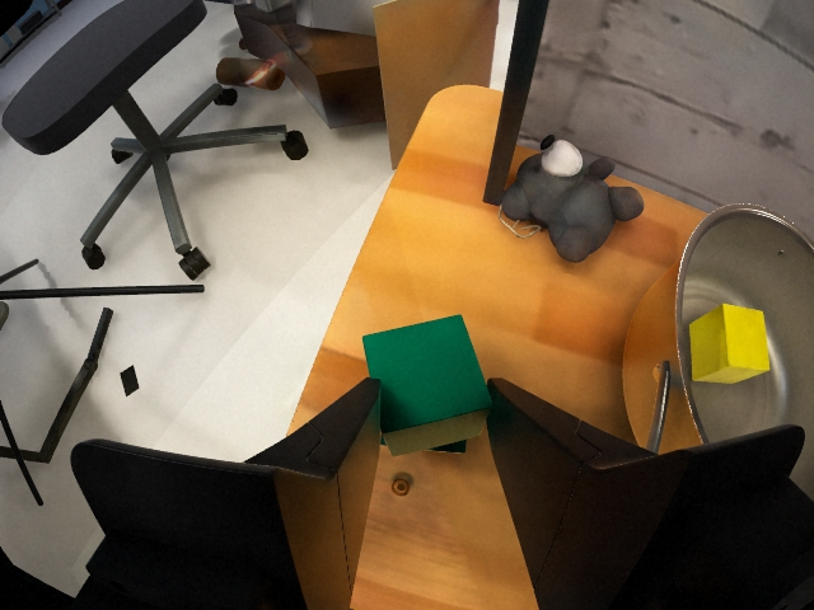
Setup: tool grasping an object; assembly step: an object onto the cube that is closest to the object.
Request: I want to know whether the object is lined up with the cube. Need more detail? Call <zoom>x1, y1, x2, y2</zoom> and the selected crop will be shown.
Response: <zoom>370, 340, 530, 500</zoom>
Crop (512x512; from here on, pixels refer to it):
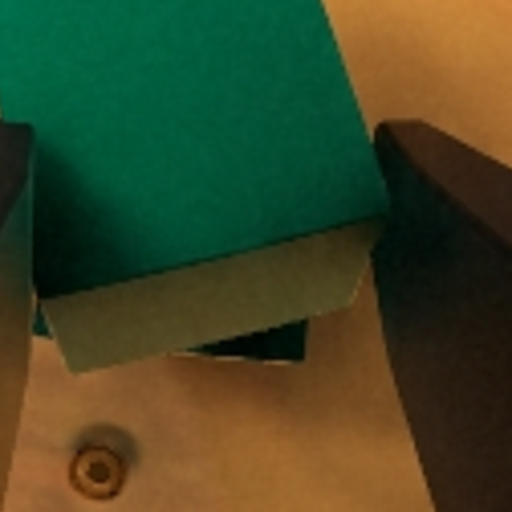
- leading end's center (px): [176, 211]
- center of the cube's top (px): [181, 215]
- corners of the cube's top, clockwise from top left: [63, 68], [328, 94], [305, 365], [28, 336]
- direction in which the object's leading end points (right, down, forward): [0.05, 0.56, 0.83]
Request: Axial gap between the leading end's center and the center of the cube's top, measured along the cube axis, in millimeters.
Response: Can't tell exactly when looking along the axis: about 3 to 18 mm. A look from the side would help.
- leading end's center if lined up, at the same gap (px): [181, 210]
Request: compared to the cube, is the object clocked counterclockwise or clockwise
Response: counterclockwise
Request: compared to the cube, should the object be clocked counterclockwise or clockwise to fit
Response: clockwise
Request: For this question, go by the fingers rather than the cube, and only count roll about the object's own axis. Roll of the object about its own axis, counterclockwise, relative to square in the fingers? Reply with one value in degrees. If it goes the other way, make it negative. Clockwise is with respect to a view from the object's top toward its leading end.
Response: 13
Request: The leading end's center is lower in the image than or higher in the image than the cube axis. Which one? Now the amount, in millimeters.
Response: 0 mm
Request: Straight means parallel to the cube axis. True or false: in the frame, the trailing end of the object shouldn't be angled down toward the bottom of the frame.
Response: False
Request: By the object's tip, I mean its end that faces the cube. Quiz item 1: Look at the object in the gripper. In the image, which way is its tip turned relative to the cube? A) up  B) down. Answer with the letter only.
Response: B
